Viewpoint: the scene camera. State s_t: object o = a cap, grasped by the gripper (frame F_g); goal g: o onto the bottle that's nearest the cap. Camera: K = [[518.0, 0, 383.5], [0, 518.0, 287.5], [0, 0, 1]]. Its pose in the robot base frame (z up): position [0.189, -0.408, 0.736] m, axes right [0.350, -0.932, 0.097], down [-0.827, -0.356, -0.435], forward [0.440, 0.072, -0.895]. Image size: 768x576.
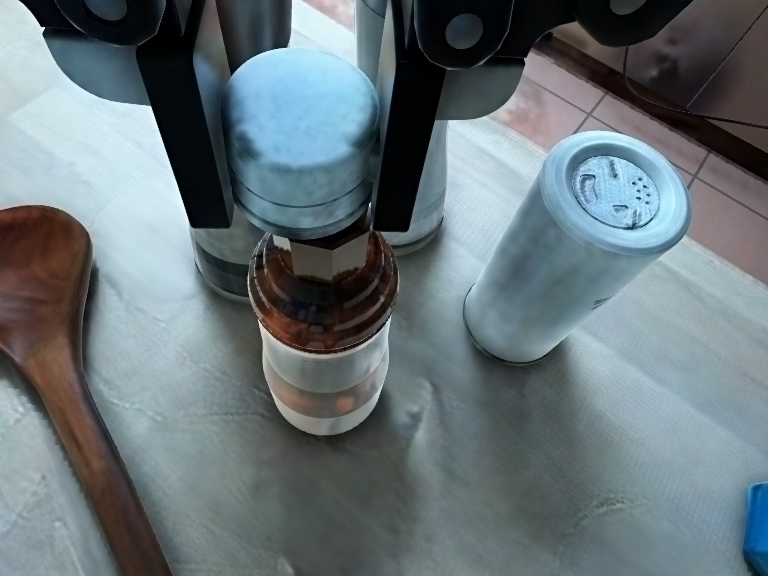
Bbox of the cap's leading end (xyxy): [228, 119, 375, 241]
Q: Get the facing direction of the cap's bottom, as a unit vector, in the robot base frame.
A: [0.03, 0.03, -1.00]
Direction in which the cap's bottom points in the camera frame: [-0.11, 0.40, 0.91]
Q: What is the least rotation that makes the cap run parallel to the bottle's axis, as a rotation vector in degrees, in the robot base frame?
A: [-2, 2, 0]
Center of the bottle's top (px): (323, 203)
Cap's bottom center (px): (303, 176)
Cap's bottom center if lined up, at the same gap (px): (323, 172)
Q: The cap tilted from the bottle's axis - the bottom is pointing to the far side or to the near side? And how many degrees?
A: 2° to the far side
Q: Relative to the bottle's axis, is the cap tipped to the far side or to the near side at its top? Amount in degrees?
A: 2° to the near side
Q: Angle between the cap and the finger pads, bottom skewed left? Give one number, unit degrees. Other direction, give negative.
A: 0
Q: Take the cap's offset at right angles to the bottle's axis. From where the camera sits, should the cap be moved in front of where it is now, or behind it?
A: behind
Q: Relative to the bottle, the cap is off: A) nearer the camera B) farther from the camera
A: A
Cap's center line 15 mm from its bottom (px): (301, 126)
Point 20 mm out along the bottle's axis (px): (322, 141)
